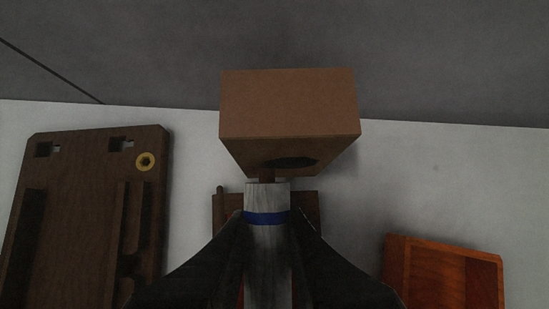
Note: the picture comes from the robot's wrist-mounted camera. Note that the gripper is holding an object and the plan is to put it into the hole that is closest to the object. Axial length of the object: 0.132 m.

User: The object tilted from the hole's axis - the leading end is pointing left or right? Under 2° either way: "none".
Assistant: none
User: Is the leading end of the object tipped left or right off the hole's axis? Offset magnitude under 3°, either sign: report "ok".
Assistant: ok
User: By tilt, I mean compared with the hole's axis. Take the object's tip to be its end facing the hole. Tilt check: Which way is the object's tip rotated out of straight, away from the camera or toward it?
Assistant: The tip is rotated 10° toward the camera.
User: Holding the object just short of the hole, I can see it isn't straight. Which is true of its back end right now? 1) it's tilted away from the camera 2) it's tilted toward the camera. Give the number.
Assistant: 1
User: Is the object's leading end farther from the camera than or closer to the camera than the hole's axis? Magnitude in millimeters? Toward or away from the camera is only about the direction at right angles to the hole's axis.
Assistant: Can't tell exactly from this view: probably between 4.0 mm closer and 7.0 mm farther. A closer look or another angle would help.
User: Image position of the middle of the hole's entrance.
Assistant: [291, 163]
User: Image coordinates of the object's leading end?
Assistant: [266, 167]
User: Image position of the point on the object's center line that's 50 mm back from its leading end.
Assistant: [267, 262]
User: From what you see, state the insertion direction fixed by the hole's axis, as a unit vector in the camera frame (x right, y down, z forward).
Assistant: [-0.03, -0.97, 0.26]
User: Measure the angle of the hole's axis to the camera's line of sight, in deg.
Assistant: 78°
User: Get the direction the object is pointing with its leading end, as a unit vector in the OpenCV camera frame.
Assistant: [-0.01, -1.00, 0.08]
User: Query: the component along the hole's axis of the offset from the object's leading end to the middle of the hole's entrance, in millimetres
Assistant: 1.5 mm
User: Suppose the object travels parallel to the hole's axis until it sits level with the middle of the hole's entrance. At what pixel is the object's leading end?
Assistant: [266, 165]
